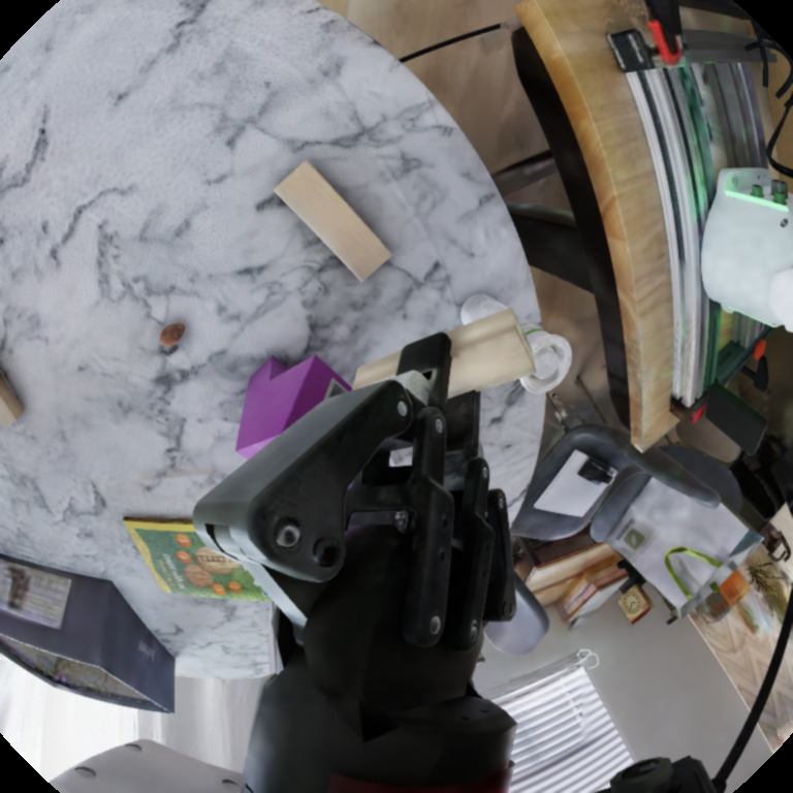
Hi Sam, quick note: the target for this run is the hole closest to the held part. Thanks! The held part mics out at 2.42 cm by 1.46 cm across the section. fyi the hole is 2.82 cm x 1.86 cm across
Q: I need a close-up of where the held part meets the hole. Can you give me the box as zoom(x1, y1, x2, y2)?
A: zoom(290, 280, 600, 590)
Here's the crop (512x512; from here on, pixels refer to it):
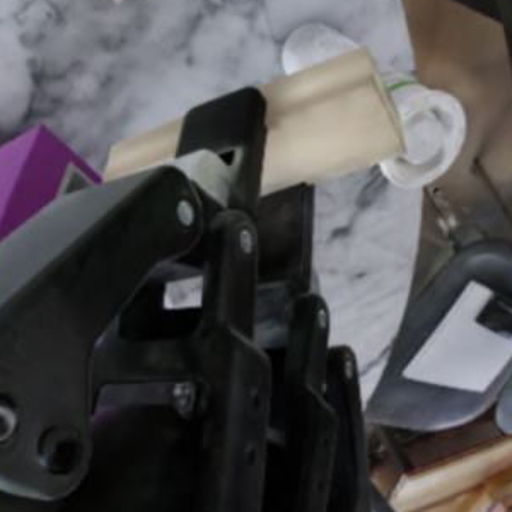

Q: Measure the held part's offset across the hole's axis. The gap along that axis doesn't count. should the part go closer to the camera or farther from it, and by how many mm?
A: farther from the camera, 2.5 mm
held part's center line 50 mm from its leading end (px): (293, 133)
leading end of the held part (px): (132, 189)

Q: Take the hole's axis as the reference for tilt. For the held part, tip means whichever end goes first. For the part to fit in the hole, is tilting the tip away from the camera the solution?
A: Yes

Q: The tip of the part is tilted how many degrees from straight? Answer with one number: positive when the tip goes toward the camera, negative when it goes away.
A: +4.0°
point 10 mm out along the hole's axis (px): (120, 211)

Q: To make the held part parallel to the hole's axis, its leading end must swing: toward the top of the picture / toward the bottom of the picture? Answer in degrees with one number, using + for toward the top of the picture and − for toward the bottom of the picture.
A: -1.4
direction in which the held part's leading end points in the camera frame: [-0.83, 0.28, 0.49]

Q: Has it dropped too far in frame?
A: No

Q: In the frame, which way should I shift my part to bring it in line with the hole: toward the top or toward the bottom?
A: bottom
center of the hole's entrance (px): (96, 219)
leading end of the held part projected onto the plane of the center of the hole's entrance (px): (86, 207)
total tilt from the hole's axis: 4.2°
